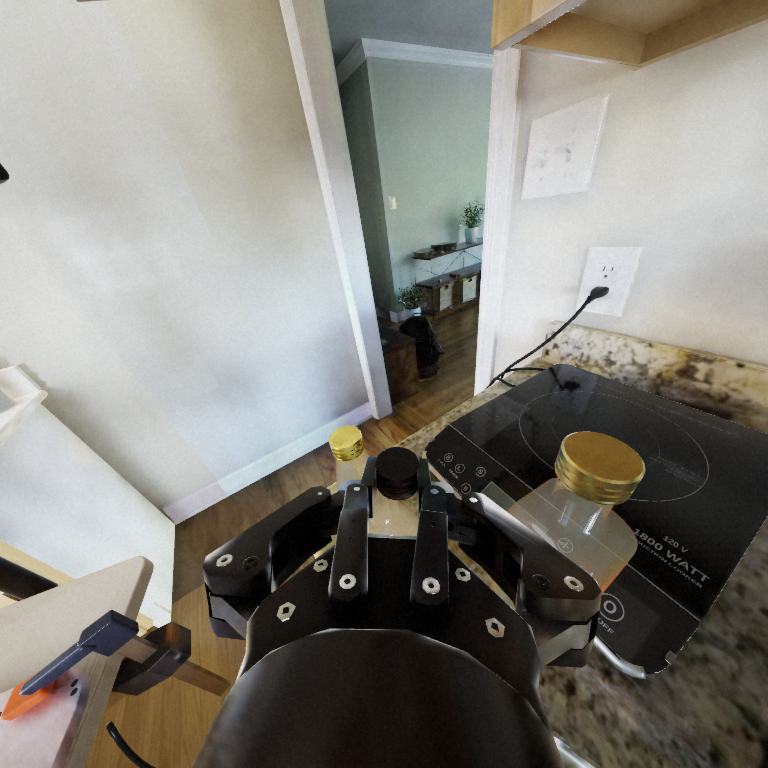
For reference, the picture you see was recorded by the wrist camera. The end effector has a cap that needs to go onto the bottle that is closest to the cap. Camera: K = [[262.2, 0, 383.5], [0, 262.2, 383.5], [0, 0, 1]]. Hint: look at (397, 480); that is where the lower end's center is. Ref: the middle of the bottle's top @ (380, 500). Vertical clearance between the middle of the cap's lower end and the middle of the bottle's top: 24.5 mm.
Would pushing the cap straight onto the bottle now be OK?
No. Tilt the cap's back end 6° to the left, pivoting on its lower end. Move the cap 14.9 mm to the left and 4.8 mm further from the camera. Then push it straight on.
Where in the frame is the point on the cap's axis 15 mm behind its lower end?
(397, 465)
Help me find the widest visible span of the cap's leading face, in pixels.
44 px
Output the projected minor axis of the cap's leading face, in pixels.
37 px
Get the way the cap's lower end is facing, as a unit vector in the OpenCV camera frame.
[0.04, 0.84, 0.53]
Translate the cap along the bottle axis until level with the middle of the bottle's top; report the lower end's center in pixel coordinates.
(401, 501)
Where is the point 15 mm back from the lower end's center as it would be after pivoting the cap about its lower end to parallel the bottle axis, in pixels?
(395, 466)
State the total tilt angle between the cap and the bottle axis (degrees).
6°
